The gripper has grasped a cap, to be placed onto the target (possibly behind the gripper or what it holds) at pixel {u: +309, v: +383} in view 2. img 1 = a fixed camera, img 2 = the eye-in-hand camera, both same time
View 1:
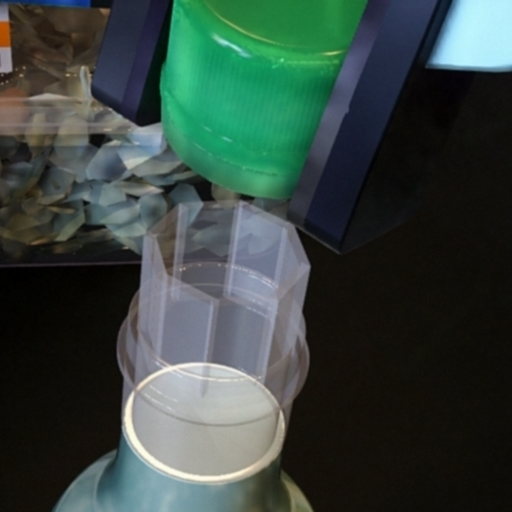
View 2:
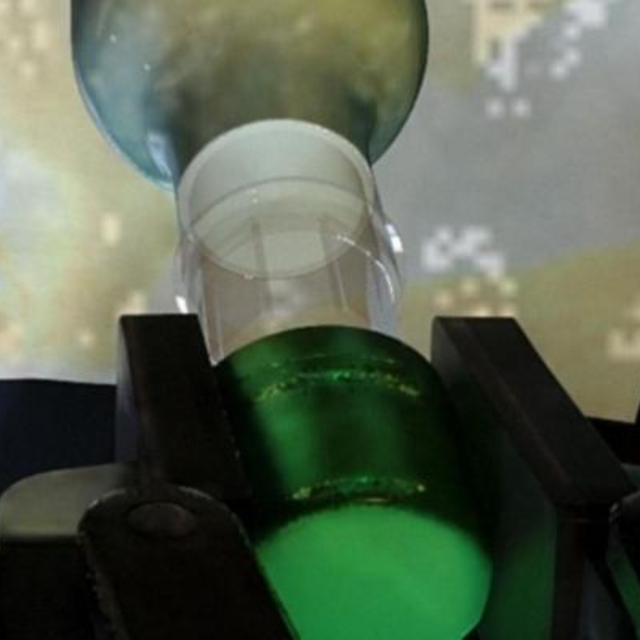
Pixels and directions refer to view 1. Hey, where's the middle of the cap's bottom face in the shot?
(265, 128)
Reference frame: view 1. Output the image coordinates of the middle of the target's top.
(228, 250)
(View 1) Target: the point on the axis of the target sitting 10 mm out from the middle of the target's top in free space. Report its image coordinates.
(237, 186)
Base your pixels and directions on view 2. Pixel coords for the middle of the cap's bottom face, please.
(312, 422)
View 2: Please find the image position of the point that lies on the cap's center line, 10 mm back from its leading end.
(333, 506)
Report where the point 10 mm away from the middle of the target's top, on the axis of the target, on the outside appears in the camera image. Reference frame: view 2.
(321, 453)
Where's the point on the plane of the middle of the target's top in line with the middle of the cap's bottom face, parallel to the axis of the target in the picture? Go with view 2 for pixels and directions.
(296, 326)
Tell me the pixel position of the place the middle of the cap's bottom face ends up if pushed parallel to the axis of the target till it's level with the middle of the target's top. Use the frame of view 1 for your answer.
(252, 216)
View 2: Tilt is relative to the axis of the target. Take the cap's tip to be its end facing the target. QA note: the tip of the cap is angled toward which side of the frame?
Left
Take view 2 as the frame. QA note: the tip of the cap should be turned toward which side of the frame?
Right
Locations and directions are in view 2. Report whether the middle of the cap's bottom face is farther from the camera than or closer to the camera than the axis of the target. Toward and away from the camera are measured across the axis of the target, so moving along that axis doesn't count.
Closer
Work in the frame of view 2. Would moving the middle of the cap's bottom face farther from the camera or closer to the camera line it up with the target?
Farther
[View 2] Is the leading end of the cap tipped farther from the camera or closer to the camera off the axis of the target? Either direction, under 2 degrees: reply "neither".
Closer
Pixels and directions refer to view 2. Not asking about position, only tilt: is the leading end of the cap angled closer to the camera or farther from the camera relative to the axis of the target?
Closer
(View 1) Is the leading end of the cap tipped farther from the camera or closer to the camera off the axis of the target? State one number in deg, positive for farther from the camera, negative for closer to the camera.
4.6
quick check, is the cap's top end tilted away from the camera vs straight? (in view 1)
no
